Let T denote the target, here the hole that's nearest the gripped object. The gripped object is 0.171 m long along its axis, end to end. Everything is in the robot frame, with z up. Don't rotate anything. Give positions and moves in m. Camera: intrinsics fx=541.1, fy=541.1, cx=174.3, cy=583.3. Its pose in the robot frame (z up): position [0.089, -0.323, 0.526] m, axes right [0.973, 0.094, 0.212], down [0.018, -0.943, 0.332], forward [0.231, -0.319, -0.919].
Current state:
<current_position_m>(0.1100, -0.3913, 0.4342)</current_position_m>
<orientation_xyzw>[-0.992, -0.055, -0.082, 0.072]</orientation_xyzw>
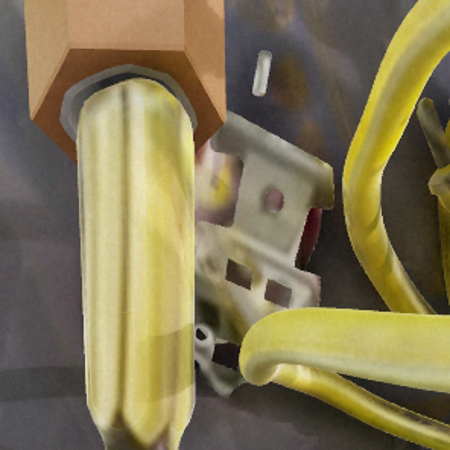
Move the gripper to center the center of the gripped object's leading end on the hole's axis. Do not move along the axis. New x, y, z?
(0.1099, -0.3925, 0.4293)
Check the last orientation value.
[-0.992, -0.055, -0.082, 0.072]
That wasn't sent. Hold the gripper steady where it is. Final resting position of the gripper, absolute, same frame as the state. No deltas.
(0.1100, -0.3913, 0.4342)
